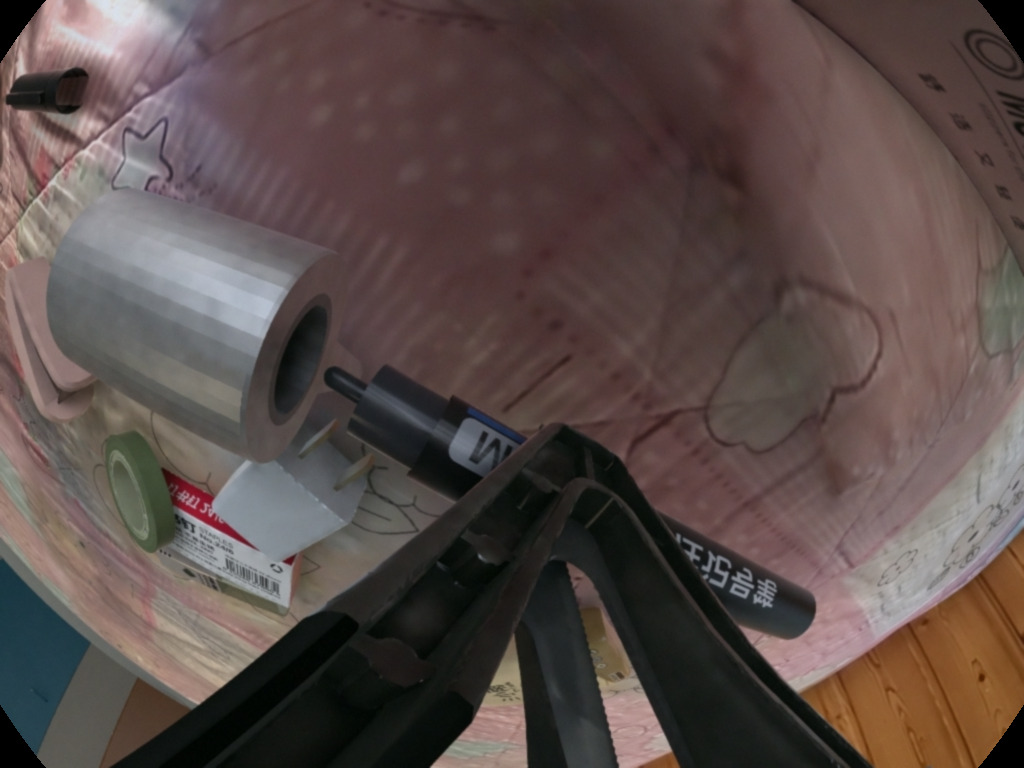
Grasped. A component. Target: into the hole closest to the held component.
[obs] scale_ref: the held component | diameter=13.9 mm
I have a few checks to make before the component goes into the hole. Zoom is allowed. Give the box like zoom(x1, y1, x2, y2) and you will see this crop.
zoom(170, 210, 550, 590)
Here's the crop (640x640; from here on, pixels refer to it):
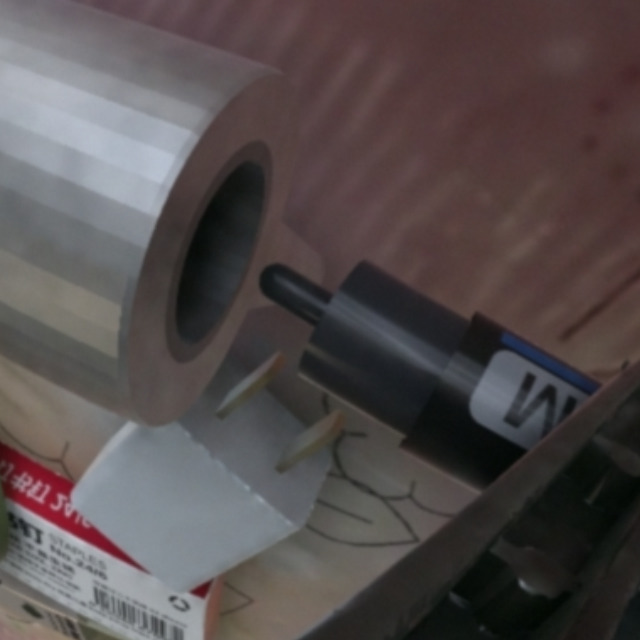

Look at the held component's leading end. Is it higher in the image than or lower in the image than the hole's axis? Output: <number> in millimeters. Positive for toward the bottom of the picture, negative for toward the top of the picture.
0.3

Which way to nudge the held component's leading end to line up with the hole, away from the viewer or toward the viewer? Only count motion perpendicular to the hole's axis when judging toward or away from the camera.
toward

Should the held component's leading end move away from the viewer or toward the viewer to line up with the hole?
toward

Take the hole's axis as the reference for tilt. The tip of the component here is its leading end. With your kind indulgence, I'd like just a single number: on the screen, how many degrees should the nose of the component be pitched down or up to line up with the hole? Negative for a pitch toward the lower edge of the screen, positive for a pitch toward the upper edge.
-10°

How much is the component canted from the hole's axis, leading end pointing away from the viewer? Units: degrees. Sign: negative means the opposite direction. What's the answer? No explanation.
1

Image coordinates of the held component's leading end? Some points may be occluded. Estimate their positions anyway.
(261,272)

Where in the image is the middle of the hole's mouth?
(222,253)

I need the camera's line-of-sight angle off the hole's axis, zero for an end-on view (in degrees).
72°

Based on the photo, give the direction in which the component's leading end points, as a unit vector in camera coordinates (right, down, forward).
[-0.85, -0.51, -0.13]

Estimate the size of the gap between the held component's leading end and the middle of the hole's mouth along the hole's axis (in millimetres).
2.6 mm

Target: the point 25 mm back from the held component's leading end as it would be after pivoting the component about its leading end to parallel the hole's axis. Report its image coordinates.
(526,371)

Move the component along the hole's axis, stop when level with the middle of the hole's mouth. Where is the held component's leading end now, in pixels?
(235,261)

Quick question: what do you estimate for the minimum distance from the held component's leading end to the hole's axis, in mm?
4.4 mm
